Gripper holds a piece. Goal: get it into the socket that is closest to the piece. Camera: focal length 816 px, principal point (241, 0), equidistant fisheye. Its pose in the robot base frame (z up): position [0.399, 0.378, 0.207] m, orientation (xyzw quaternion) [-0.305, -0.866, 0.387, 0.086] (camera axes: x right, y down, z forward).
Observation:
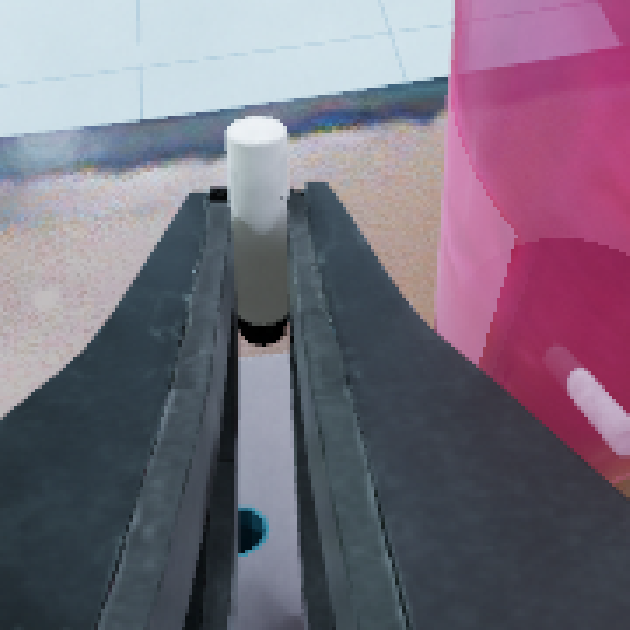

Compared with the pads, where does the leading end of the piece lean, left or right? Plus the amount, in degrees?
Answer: 0.0°
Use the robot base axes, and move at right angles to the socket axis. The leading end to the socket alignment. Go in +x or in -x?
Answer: +x
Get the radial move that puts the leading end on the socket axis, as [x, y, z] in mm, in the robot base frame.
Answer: [6.6, 2.0, 3.1]
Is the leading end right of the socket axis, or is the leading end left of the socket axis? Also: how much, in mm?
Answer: Right, 4 mm
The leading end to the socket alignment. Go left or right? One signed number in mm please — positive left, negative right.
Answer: 4
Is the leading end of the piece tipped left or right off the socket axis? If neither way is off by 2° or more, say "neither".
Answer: neither
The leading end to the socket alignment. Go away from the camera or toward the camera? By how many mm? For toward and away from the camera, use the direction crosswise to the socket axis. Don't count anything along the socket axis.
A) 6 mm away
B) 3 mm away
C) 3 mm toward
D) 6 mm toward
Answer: D
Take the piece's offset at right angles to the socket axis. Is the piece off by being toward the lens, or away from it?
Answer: Away from the lens, 6 mm.
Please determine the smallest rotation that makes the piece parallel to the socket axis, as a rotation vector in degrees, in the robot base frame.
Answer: [1, -1, 0]
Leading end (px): (262, 340)
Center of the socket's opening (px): (237, 530)
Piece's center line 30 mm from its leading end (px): (255, 130)
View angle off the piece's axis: 48.3°
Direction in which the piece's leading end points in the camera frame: [0.04, 0.95, 0.30]
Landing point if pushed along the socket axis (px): (266, 498)
